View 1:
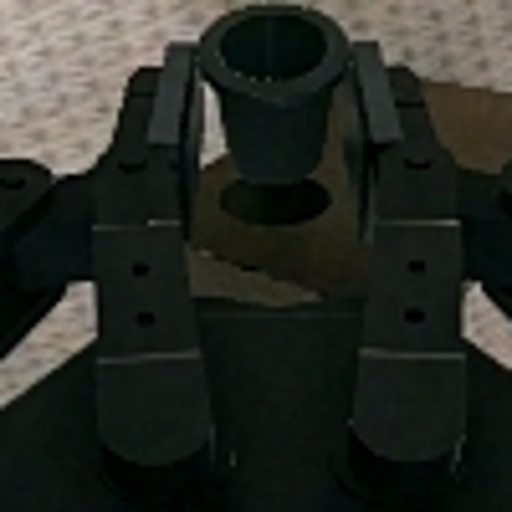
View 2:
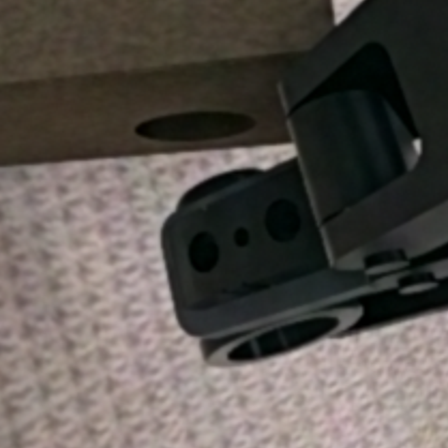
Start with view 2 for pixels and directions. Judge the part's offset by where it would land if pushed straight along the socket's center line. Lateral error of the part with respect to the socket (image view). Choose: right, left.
Right
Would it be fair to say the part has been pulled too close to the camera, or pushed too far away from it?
pulled
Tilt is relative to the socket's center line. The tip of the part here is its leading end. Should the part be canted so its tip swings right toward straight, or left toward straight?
Right
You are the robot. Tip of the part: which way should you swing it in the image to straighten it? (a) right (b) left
a
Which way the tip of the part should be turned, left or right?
It should be turned to the right.
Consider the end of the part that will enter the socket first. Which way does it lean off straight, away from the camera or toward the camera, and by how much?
Away from the camera, 12°
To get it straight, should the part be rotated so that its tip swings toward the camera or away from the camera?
Toward the camera
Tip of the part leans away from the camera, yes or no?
Yes
